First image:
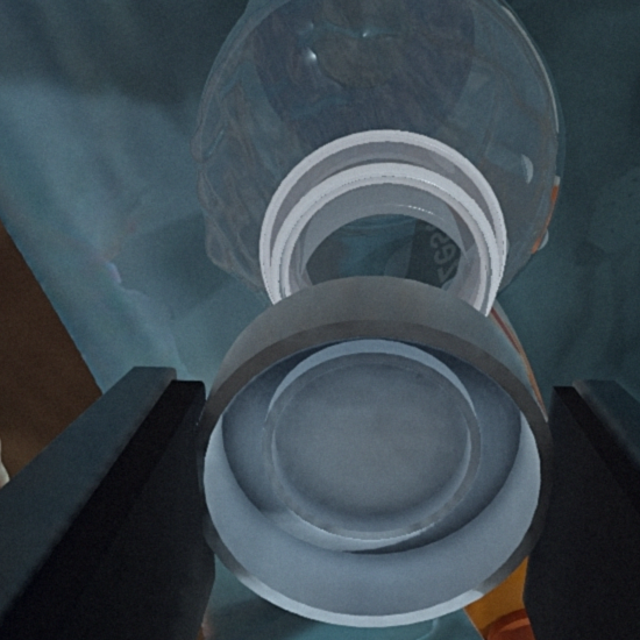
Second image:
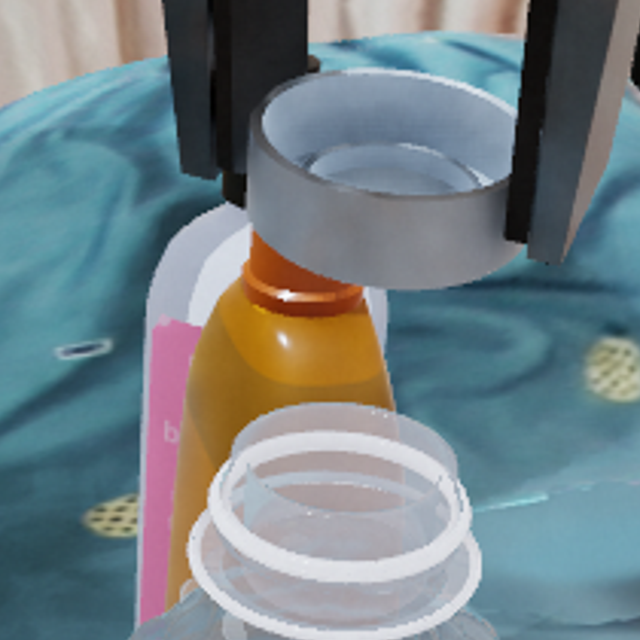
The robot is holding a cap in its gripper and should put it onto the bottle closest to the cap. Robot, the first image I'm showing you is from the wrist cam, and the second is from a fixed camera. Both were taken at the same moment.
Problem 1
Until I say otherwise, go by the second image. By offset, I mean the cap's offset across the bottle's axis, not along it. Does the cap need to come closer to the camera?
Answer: No.
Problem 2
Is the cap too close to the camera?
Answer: Yes.
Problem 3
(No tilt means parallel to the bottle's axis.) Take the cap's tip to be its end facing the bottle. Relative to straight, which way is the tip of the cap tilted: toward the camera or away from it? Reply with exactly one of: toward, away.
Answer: away
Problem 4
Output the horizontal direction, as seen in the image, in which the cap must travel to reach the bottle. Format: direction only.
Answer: left
